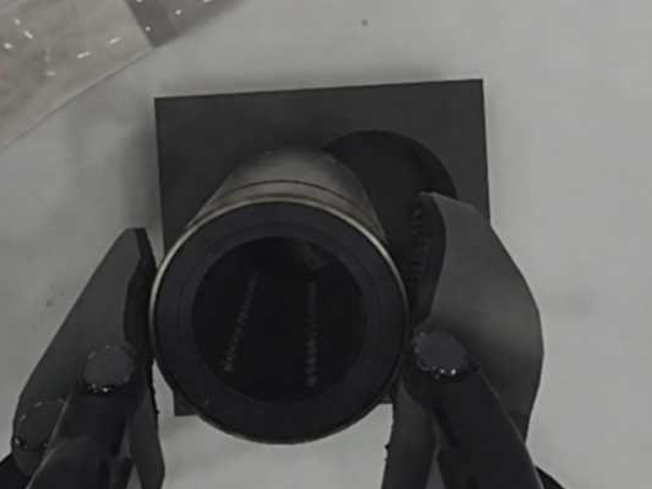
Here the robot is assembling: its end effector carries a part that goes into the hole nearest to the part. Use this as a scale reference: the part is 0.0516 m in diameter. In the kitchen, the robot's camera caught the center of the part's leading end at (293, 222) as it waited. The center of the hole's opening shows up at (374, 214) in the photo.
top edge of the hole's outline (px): (374, 129)
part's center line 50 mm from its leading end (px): (284, 283)
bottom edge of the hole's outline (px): (374, 298)
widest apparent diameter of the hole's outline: 169 px
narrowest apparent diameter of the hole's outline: 167 px
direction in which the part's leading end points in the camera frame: [0.02, -0.12, 0.99]
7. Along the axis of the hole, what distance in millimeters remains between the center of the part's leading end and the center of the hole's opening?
Unclear when looking along the axis: about 0 to 18 mm. A look from the side would help.
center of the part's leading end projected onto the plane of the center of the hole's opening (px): (293, 220)
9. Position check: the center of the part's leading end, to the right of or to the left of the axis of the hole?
left
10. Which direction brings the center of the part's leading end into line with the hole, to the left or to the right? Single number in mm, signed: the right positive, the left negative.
+27
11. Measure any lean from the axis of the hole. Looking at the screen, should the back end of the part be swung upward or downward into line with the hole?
upward
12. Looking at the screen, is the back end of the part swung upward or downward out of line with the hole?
downward
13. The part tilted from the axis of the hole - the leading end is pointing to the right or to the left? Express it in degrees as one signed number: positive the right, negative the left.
+1
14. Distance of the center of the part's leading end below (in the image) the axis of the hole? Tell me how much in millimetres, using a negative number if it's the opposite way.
+2
